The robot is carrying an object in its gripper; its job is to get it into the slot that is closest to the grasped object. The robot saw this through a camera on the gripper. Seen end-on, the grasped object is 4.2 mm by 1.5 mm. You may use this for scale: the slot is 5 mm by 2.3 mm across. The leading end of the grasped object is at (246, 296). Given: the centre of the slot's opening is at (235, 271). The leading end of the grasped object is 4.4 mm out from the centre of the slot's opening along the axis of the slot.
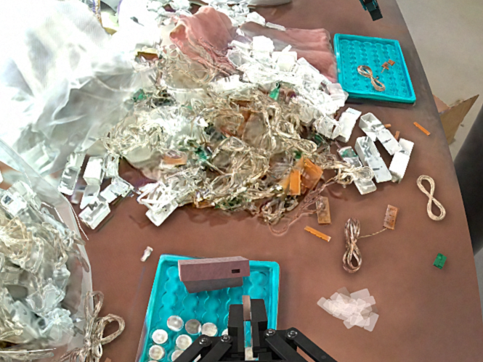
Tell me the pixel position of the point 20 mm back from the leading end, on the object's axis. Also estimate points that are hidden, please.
(246, 318)
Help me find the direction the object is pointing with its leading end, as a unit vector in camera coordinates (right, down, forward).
[-0.02, -0.16, 0.99]
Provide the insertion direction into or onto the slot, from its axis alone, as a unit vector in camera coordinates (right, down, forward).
[-0.21, 0.31, 0.93]
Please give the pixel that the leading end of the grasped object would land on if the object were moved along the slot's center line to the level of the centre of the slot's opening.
(244, 294)
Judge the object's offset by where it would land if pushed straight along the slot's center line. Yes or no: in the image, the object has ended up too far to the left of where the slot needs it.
No
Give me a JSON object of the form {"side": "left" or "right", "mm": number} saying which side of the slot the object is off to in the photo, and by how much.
{"side": "right", "mm": 5.1}
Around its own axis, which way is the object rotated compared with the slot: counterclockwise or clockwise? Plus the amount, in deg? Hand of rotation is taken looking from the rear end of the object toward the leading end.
Unclear from this view: somewhere between 17° clockwise and 17° counterclockwise. A closer look or another angle would help.
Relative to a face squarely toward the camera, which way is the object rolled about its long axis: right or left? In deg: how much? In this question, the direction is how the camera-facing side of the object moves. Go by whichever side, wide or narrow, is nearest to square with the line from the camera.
Can't tell exactly from this view: somewhere between 18° left and 16° right. I'd look again from closer, or from another side.
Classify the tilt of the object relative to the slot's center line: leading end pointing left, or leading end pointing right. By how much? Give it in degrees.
right, 10°
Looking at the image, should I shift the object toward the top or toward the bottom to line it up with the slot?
Shift it toward the top of the image.
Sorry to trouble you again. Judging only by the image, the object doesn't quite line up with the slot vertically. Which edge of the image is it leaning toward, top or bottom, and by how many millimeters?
Bottom, 14.6 mm
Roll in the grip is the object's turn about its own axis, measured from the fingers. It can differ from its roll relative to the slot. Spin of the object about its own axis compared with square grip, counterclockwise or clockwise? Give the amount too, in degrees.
Can't tell exactly from this view: probably between 12° clockwise and 23° counterclockwise. I'd look again from closer, or from another side.
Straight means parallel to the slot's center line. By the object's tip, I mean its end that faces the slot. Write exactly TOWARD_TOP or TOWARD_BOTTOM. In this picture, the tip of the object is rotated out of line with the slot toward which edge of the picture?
TOWARD_TOP
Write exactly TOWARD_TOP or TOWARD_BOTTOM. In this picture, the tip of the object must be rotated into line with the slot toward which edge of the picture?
TOWARD_BOTTOM
